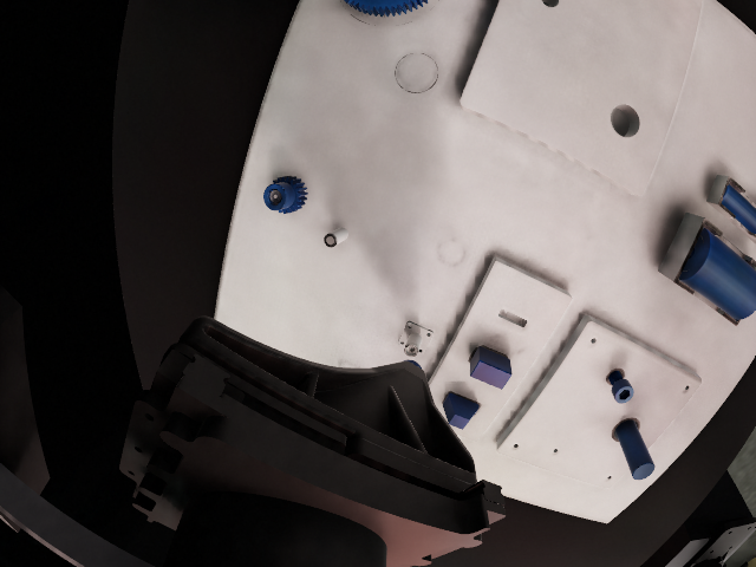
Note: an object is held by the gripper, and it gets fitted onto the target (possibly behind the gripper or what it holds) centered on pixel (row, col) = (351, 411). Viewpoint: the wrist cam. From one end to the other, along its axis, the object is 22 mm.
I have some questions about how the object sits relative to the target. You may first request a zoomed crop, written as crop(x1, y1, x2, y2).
crop(360, 300, 480, 420)
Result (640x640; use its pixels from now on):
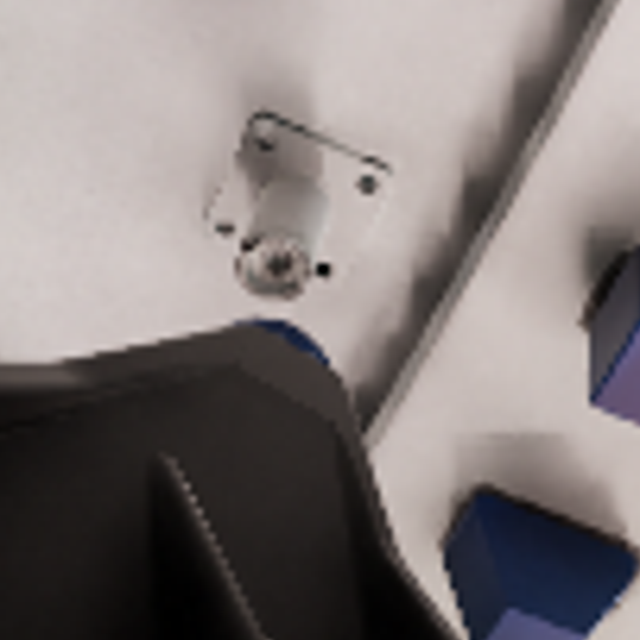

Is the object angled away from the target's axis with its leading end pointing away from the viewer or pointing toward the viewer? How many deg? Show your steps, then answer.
Leading end at [269, 381]
10 mm back along its center line: [235, 422]
If it were straight, that would be at [251, 436]
The difference has a component of 7.1 px toward the viewer
At about 8.6 px/mm, that's 7.1 / 8.6 = 0.8 mm
Its tail end leans asin(0.8 / 10) = 5° that way, so its leading end points away from the viewer
Final answer: 5° away
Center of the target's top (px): [273, 270]
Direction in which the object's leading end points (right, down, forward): [0.40, -0.17, 0.90]
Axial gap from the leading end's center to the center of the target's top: 17.8 mm
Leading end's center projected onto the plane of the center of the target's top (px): [297, 294]
